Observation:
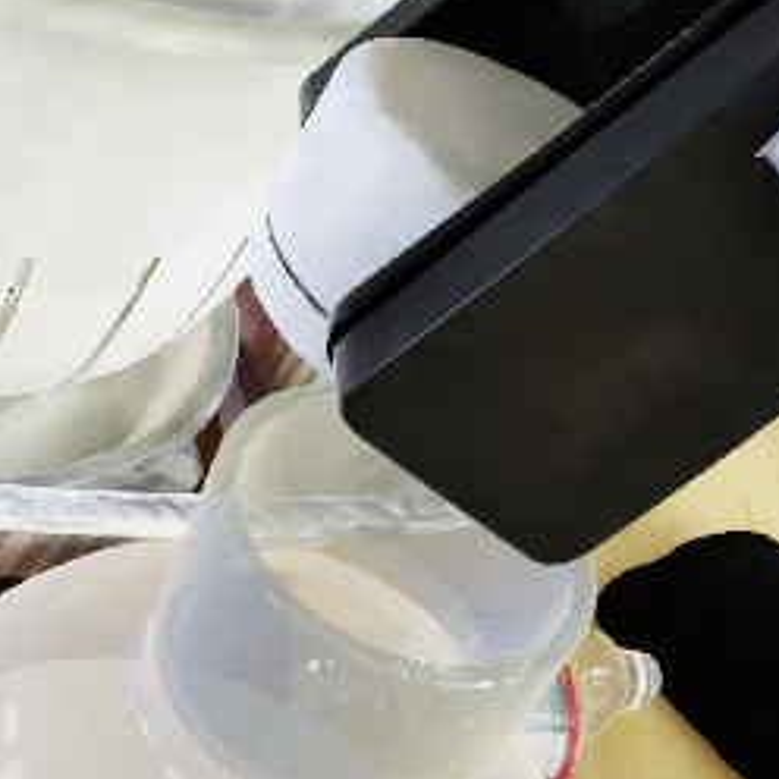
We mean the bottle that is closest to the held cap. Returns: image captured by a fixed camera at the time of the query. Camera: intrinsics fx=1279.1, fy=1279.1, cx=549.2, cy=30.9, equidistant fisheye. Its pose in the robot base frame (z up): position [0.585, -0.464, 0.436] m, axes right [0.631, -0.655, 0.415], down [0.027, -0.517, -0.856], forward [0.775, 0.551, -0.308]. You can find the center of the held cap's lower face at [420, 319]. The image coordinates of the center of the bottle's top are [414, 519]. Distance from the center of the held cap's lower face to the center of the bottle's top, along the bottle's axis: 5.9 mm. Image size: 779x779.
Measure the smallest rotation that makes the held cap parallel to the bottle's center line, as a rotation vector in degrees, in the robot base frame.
[-2, -5, 0]

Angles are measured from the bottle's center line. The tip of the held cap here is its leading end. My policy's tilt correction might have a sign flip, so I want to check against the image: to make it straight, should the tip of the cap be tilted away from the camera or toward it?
The tip should be tilted away from the camera.

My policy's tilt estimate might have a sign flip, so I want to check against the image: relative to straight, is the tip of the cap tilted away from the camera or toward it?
The tip is tilted toward the camera.

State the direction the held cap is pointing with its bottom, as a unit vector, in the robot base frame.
[-0.08, 0.04, -1.00]

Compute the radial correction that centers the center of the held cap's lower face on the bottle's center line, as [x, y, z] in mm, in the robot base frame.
[-7.2, -11.3, 0.0]

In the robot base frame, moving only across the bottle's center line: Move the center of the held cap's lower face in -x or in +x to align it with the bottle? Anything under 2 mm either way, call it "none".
-x

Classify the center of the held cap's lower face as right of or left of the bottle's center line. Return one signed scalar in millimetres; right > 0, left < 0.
-6

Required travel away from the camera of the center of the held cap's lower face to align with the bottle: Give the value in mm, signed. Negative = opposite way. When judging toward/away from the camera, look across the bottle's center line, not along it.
-12

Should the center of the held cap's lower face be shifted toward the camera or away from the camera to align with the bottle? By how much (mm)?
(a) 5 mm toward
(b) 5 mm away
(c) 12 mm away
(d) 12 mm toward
d

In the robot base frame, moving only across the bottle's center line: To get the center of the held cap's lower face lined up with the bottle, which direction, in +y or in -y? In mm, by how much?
-y, 11 mm

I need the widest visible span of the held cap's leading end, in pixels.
384 px

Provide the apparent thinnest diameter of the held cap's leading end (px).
189 px

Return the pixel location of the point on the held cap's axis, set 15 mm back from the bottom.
[526, 144]

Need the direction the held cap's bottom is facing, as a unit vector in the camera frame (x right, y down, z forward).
[-0.49, 0.83, 0.26]

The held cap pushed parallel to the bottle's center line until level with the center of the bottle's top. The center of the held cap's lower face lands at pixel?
[389, 383]

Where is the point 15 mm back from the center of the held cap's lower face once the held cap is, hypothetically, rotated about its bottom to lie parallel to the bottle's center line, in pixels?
[508, 139]
